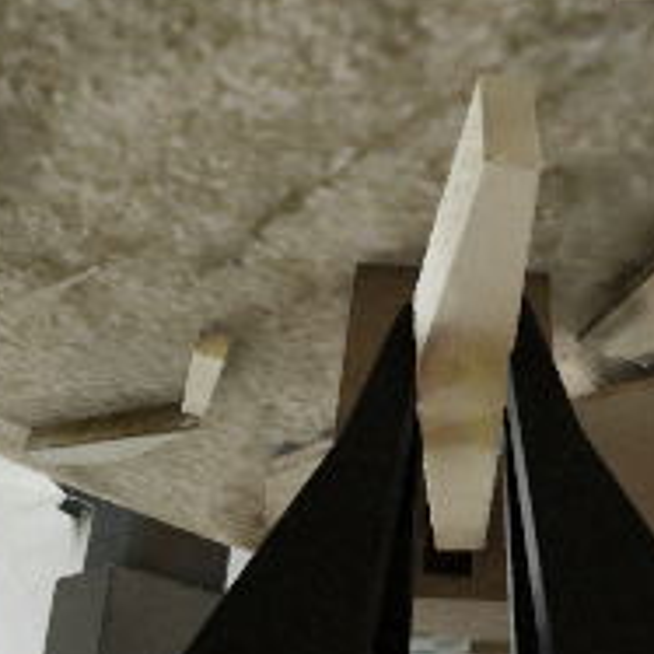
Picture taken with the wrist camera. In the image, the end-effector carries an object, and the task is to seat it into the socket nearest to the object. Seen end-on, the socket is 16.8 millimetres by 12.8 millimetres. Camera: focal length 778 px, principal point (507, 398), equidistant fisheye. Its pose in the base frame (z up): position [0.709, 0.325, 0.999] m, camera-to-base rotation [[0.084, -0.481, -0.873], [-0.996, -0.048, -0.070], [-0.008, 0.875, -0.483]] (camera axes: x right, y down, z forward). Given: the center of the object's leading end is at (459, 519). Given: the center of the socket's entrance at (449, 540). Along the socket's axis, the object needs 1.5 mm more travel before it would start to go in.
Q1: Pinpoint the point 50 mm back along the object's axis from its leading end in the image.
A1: (463, 413)
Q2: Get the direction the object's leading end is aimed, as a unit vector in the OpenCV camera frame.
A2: [-0.07, 0.51, 0.86]
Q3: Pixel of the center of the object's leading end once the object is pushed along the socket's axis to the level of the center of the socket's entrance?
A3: (459, 521)
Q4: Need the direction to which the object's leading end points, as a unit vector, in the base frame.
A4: [-1.00, -0.02, 0.03]
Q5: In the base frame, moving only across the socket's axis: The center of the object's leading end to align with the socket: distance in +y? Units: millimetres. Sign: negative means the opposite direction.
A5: 2.1
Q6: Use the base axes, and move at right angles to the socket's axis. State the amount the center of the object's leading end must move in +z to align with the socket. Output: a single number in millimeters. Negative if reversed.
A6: 4.9
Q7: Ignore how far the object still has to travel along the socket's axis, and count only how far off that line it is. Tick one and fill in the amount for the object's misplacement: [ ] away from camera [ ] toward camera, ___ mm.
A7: Away from camera, 5.0 mm
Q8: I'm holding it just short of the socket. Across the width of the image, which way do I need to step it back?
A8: To the left.
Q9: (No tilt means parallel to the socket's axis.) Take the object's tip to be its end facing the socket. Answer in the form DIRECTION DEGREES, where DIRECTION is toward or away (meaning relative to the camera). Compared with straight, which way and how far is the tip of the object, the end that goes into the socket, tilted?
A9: toward 2
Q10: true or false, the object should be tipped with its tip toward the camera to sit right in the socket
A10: false
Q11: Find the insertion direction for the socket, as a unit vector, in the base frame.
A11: [-1.00, 0.00, 0.00]
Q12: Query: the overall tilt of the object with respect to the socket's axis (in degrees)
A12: 2 degrees
